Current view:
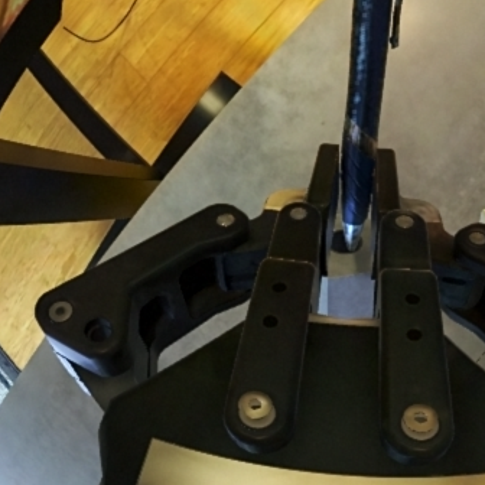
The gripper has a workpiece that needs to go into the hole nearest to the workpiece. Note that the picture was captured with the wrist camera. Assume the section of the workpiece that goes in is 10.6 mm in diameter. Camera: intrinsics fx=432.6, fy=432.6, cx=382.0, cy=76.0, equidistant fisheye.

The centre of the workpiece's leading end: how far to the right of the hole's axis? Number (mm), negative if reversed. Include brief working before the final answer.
Leading end at [351, 248], hole at [343, 241]
Gap along the axis ≈ 1.6 mm
Pushed straight in, it lands at [351, 251]
Its miss has a component of 8.0 px right
Scale that way ≈ 2.58 px/mm
Offset = 8.0 / 2.58 = 3.1 mm
So: 3.1
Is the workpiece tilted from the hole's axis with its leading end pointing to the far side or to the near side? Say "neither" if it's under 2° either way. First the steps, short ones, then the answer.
If it were straight, the workpiece would be seen about 48° from end-on
It's seen about 48° from end-on
Its rear end leans 48 - 48 = 0°
So: neither
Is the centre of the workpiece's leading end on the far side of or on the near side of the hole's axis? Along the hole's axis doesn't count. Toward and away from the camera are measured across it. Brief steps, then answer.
Leading end at [351, 248], hole at [343, 241]
Gap along the axis ≈ 1.6 mm
Pushed straight in, it lands at [351, 251]
Its miss has a component of 9.5 px to the near side
Scale that way ≈ 1.68 px/mm
Offset = 9.5 / 1.68 = 5.7 mm
So: near side
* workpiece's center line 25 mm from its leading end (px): [355, 196]
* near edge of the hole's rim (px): [343, 252]
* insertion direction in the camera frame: [-0.08, 0.94, 0.33]
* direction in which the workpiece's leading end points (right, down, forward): [-0.10, 0.94, 0.32]
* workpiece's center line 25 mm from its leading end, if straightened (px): [354, 196]
